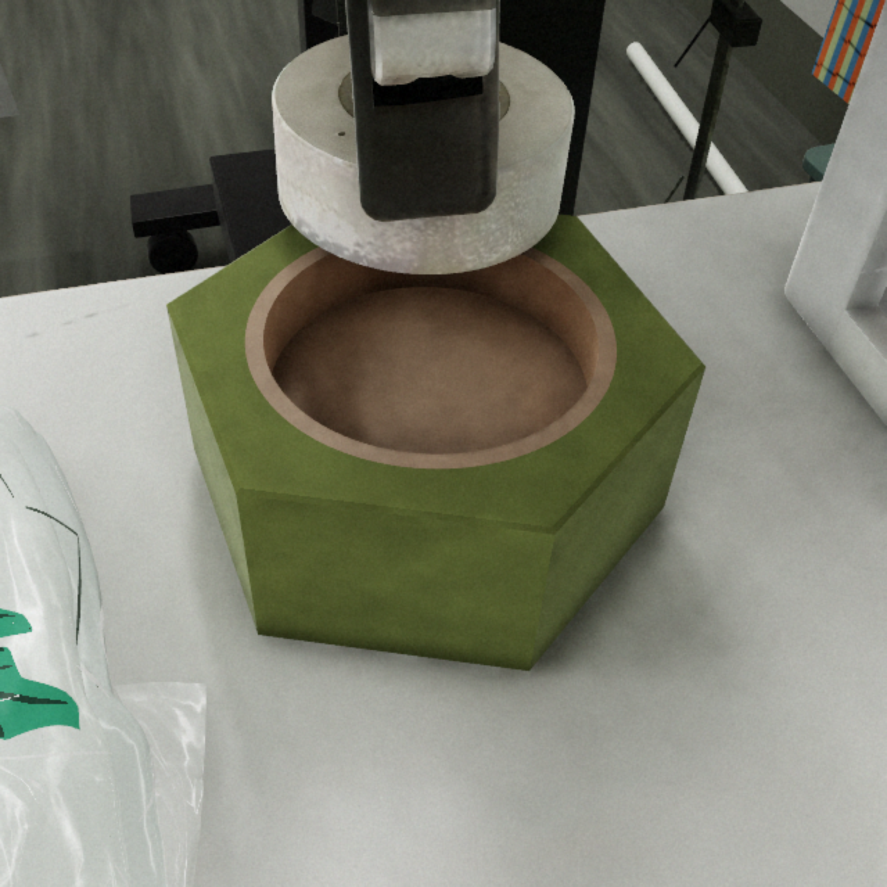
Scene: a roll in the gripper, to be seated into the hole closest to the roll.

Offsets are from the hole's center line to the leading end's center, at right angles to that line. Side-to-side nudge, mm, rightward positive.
3.1 mm
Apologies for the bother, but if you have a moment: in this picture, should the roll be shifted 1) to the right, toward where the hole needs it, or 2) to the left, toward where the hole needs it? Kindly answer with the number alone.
1
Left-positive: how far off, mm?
3.1 mm
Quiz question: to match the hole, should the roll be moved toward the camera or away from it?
Toward it
